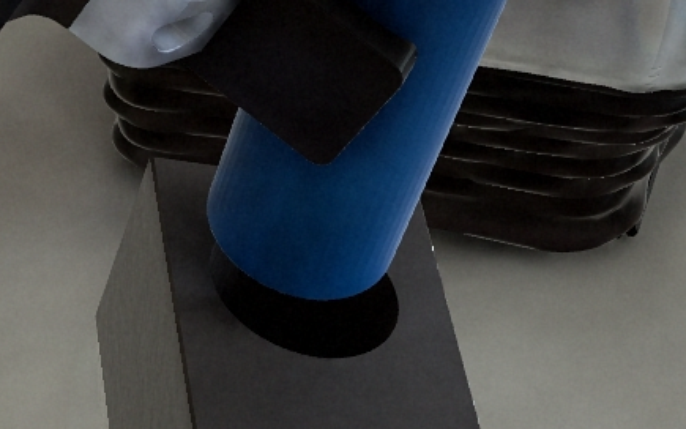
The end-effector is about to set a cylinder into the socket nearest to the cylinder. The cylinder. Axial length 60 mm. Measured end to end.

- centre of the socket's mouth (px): (304, 284)
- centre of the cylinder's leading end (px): (299, 228)
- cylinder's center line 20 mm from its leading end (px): (338, 132)
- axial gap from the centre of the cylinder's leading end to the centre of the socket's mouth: 9.0 mm
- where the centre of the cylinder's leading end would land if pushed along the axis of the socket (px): (281, 272)

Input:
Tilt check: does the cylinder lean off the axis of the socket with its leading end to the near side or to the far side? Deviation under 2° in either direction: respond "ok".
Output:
far side

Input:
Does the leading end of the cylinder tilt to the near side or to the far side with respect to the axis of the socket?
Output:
far side

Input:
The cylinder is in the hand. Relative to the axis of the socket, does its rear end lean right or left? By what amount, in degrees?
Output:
0°

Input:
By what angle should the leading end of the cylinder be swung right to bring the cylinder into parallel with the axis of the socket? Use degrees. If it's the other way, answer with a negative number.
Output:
0
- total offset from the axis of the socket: 4.0 mm
